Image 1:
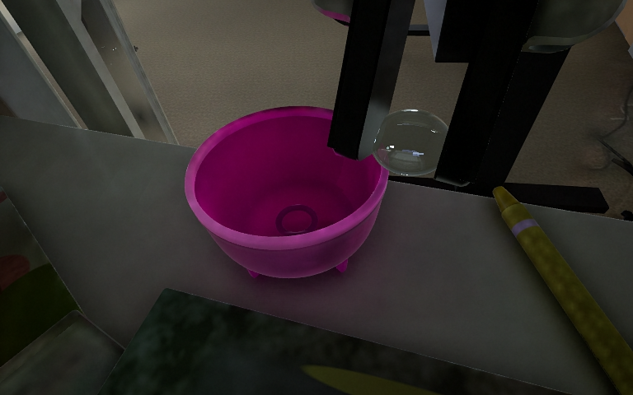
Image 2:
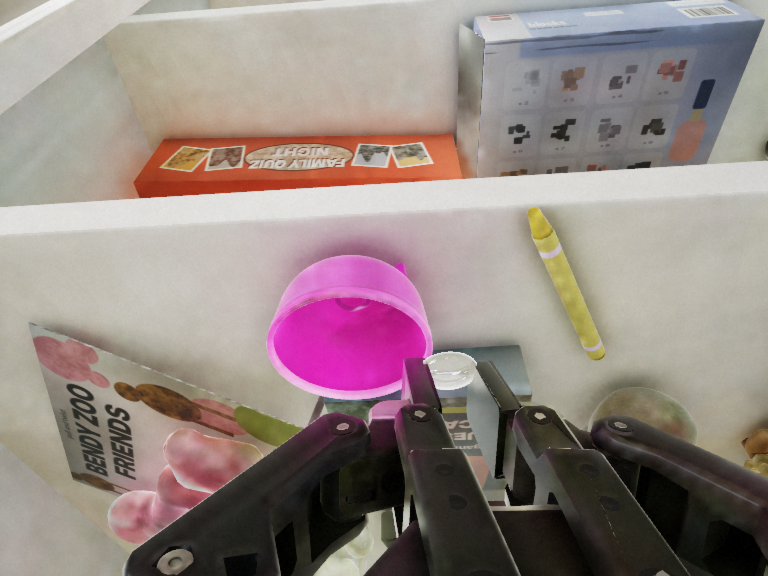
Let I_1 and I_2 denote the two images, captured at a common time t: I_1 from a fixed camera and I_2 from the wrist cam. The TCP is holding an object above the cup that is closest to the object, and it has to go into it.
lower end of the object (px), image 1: (409, 149)
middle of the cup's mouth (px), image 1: (286, 160)
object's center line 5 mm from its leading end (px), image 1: (411, 136)
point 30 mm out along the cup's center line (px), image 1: (268, 60)
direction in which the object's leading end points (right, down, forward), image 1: [0.13, 0.53, 0.84]
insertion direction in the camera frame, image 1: [0.07, 0.68, 0.73]
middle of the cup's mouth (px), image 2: (350, 352)
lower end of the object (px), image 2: (447, 362)
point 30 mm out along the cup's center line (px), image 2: (345, 427)
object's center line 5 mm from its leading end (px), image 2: (448, 375)
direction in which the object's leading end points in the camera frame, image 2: [-0.02, -0.81, 0.59]
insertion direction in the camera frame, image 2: [0.00, -0.68, 0.73]
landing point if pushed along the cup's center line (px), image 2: (445, 343)
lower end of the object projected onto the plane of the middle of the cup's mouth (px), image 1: (405, 173)

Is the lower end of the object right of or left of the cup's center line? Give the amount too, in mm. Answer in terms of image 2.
33.5 mm right

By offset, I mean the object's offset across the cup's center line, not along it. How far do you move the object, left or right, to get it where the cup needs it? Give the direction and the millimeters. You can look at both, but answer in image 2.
33.5 mm left

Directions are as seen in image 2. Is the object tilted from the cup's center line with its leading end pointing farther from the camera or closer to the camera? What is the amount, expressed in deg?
11° closer

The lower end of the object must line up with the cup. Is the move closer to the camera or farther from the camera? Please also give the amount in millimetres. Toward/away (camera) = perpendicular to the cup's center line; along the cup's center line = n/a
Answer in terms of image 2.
3.8 mm farther

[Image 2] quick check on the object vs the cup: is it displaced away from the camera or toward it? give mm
toward the camera, 3.8 mm
